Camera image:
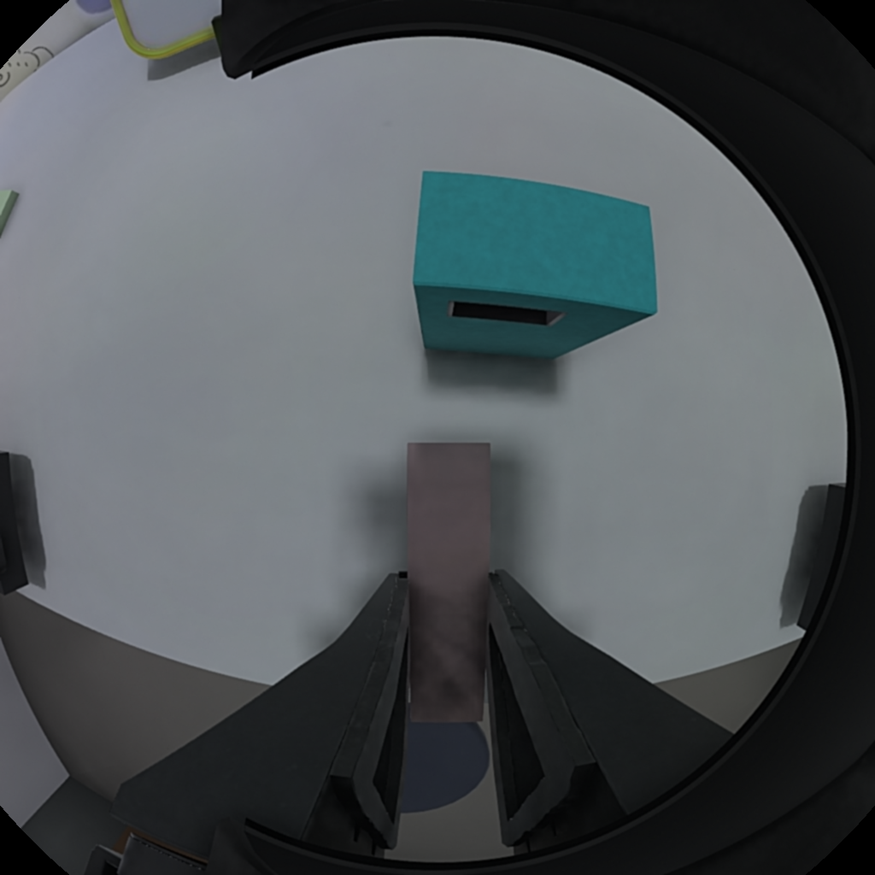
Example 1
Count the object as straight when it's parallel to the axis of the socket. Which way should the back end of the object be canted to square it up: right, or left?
It should be canted left.
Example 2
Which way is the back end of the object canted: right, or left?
It's canted right.
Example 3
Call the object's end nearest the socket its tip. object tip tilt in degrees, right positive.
-4.2
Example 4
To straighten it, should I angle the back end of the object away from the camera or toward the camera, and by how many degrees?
Away from the camera, 7.0 degrees
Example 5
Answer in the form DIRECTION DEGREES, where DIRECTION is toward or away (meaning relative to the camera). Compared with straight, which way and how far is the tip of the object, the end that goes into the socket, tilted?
away 7.0
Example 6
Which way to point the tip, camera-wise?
Toward the camera.
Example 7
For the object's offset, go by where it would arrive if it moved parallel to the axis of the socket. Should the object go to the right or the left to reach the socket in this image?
The right
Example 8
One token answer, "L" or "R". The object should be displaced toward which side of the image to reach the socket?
R
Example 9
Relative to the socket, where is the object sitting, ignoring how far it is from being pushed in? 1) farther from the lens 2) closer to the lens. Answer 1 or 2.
1
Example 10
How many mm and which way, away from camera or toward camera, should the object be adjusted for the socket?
10.5 mm toward the camera.
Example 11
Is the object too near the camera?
No
